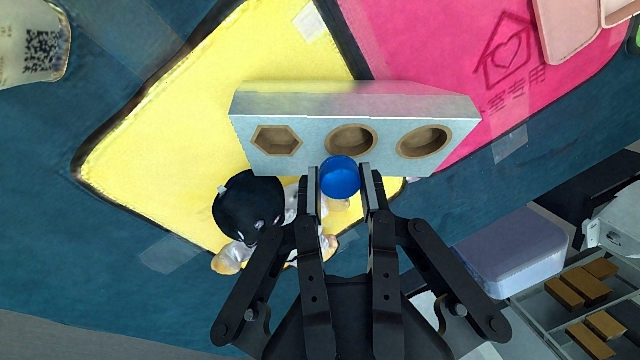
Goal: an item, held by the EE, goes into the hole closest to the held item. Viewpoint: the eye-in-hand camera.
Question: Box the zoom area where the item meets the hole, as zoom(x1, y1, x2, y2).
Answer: zoom(260, 120, 390, 250)
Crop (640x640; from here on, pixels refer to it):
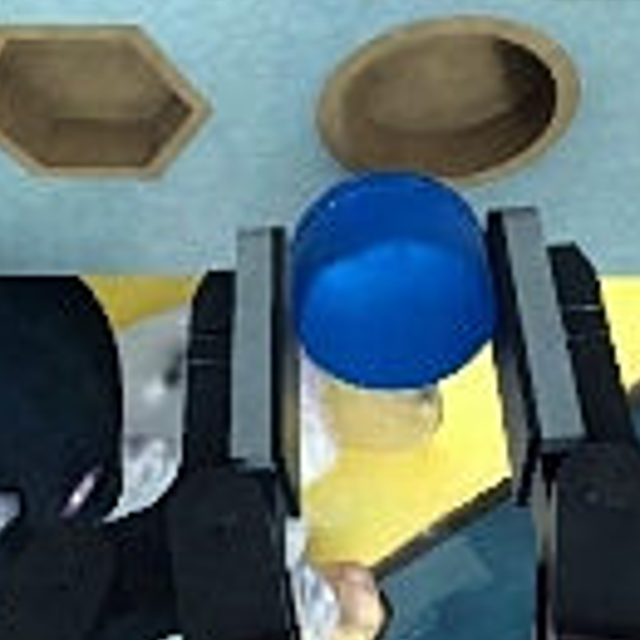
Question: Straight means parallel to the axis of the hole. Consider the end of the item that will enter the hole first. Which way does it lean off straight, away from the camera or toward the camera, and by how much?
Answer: Away from the camera, 19°
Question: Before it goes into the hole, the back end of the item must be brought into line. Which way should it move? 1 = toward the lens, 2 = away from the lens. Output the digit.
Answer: 2
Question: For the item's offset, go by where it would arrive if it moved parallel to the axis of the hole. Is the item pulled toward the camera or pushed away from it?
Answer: pushed
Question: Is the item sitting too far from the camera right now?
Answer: Yes
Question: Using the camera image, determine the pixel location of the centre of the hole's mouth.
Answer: (446, 113)
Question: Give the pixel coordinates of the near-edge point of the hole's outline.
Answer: (442, 34)
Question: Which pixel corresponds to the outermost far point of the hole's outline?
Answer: (450, 178)
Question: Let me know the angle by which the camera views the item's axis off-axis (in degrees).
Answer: 38°
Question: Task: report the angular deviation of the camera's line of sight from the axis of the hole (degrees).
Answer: 50°
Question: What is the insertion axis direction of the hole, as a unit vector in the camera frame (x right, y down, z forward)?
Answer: [-0.02, -0.86, 0.51]
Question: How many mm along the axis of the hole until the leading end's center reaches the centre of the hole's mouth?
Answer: 19.8 mm
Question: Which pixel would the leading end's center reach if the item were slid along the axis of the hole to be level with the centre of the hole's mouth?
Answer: (379, 149)
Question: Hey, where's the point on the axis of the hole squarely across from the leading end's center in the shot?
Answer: (459, 216)
